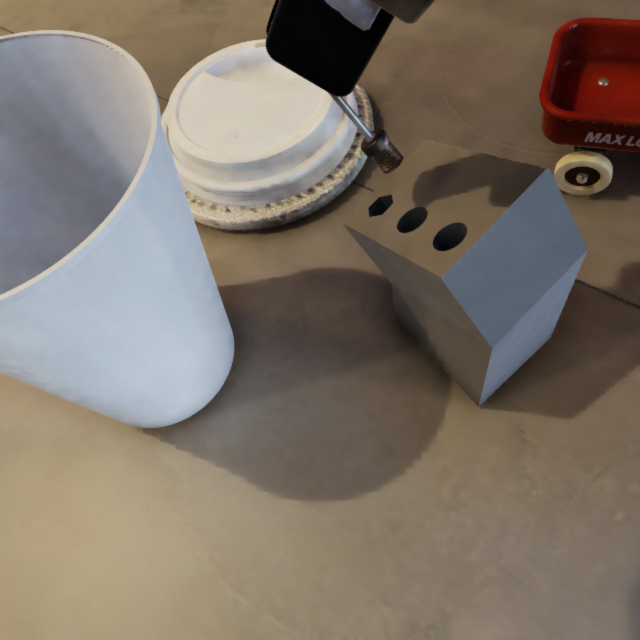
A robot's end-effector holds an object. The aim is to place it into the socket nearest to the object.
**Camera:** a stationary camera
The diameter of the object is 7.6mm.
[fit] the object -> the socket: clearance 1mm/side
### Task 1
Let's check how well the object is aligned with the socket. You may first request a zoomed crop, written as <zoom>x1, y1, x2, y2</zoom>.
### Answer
<zoom>290, 80, 510, 300</zoom>
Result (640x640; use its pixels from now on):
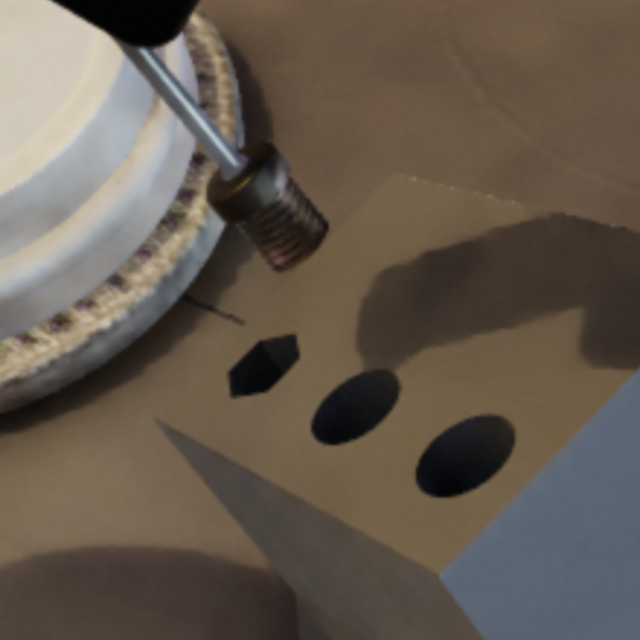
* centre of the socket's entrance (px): [355, 406]
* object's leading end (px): [299, 245]
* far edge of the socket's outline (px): [340, 384]
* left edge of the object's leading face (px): [271, 269]
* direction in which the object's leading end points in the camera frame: [0.65, 0.58, 0.50]
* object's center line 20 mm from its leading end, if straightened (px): [179, 71]
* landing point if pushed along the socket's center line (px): [383, 367]
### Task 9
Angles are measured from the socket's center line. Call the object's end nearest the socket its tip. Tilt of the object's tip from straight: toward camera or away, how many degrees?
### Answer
Toward, 4°
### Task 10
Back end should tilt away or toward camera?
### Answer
toward
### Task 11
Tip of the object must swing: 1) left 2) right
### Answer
1
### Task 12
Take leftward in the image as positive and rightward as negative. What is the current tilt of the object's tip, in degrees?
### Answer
-4°
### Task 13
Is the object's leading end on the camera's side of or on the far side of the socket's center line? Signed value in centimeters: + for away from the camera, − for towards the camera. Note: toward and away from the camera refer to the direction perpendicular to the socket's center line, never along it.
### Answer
0.27
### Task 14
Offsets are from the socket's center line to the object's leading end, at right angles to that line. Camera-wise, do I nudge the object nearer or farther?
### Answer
nearer
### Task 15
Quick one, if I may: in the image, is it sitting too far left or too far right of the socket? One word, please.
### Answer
right
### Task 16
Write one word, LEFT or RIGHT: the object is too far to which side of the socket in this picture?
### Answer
RIGHT
